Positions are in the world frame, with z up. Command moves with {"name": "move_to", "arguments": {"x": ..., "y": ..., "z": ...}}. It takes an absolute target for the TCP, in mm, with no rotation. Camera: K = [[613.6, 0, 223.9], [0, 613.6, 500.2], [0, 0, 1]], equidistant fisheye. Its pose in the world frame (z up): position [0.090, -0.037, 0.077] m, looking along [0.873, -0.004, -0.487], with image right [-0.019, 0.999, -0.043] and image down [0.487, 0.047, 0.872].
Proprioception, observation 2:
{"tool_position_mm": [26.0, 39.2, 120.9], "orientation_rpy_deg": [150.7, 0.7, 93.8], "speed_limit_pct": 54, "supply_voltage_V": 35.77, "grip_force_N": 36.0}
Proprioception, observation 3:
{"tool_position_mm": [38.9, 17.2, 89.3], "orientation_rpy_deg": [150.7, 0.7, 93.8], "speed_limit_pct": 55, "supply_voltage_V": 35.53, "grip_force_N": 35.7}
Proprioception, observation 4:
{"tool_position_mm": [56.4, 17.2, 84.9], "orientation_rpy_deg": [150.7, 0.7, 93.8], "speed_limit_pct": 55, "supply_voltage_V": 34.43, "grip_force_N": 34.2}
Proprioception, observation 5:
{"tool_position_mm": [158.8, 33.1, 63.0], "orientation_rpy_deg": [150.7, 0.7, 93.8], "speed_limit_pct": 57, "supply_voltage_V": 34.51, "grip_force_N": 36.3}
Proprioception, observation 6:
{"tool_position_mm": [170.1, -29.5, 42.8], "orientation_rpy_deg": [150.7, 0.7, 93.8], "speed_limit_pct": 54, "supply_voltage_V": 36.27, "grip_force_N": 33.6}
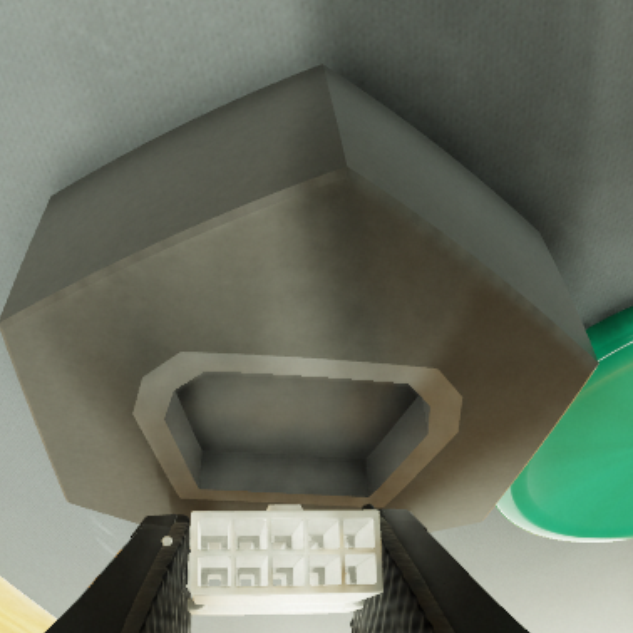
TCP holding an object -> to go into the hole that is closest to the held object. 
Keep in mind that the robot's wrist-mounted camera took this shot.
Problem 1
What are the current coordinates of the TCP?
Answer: [170.1, -29.5, 42.8]

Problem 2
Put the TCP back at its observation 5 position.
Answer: {"name": "move_to", "arguments": {"x": 158.8, "y": 33.1, "z": 63.0}}
